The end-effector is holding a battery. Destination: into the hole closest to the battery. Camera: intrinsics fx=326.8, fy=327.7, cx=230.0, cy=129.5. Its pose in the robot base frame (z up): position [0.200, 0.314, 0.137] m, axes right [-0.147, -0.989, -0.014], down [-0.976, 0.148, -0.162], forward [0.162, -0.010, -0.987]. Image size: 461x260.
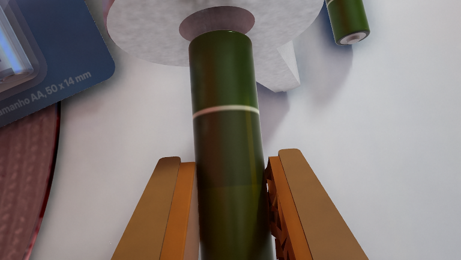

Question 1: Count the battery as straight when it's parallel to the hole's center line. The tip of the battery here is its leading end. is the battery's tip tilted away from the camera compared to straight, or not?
yes

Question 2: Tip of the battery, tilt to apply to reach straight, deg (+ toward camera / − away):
3°

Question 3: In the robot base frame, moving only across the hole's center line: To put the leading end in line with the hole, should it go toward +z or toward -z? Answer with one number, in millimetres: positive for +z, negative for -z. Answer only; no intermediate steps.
-0.6

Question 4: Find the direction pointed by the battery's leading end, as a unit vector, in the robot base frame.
[1.00, -0.07, -0.06]

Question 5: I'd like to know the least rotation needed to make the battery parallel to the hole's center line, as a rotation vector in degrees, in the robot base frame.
[0, -3, 4]

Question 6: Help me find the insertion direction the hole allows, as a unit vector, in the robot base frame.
[1.00, 0.00, 0.00]
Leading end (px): [219, 38]
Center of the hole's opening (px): [217, 27]
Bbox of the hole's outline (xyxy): [178, 5, 254, 44]
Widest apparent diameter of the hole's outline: 76 px
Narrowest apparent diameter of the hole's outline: 37 px
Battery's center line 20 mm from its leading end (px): [226, 125]
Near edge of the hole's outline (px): [214, 6]
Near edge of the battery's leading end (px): [217, 23]
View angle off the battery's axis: 62°
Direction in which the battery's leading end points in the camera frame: [-0.08, -0.97, 0.22]
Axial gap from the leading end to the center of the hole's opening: 3.2 mm
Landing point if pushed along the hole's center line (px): [217, 25]
